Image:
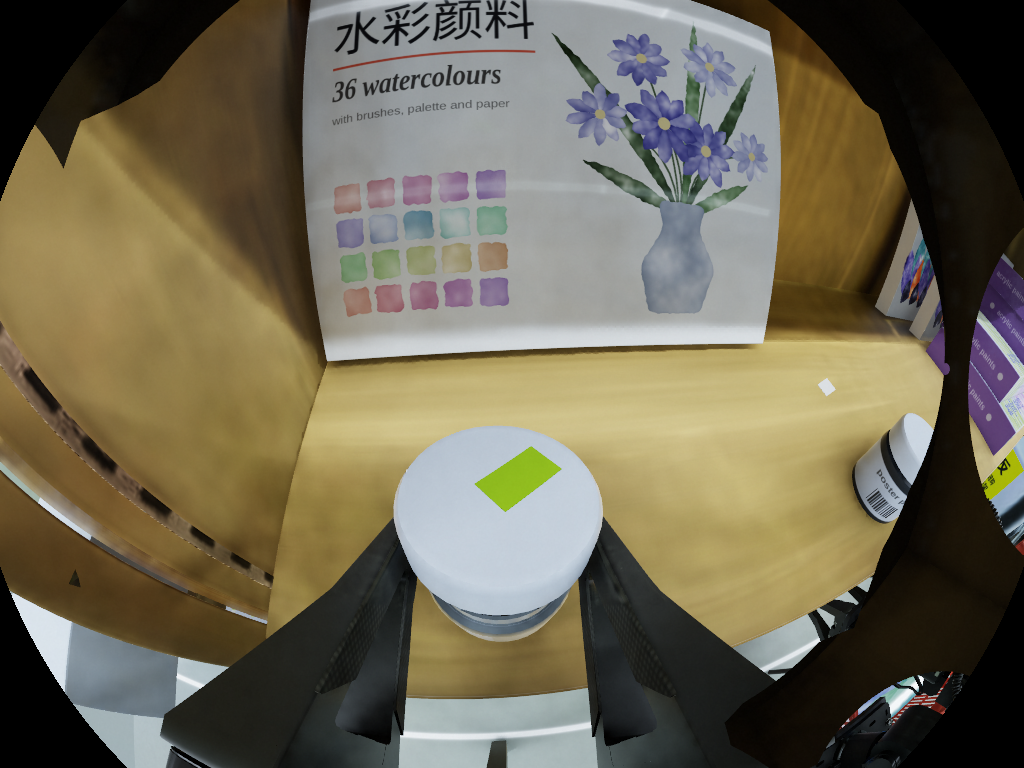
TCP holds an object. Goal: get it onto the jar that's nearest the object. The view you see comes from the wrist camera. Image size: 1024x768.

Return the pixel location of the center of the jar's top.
(498, 550)
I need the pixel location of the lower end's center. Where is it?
(498, 527)
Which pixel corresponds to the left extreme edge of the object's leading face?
(403, 527)
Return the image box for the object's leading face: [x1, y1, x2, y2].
[403, 458, 591, 616]
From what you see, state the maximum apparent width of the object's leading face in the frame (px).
188 px
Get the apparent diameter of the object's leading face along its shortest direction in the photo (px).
158 px
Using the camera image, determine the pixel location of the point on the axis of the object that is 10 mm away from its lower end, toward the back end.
(498, 504)
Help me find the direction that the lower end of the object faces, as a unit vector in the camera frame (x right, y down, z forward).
[-0.03, 0.81, 0.59]
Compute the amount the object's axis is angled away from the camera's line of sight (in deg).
32 degrees
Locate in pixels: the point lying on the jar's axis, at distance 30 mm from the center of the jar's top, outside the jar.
(495, 509)
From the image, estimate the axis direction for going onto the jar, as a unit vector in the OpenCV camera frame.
[-0.01, 0.68, 0.74]
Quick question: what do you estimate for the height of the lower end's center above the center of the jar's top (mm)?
17.0 mm
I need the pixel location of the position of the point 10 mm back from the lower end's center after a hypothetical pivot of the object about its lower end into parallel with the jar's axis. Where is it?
(497, 511)
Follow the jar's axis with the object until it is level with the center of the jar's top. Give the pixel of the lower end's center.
(499, 547)
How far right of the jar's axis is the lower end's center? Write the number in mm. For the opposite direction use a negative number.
0.3
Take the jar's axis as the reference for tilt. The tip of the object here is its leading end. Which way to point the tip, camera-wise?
Away from the camera.
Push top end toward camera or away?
toward
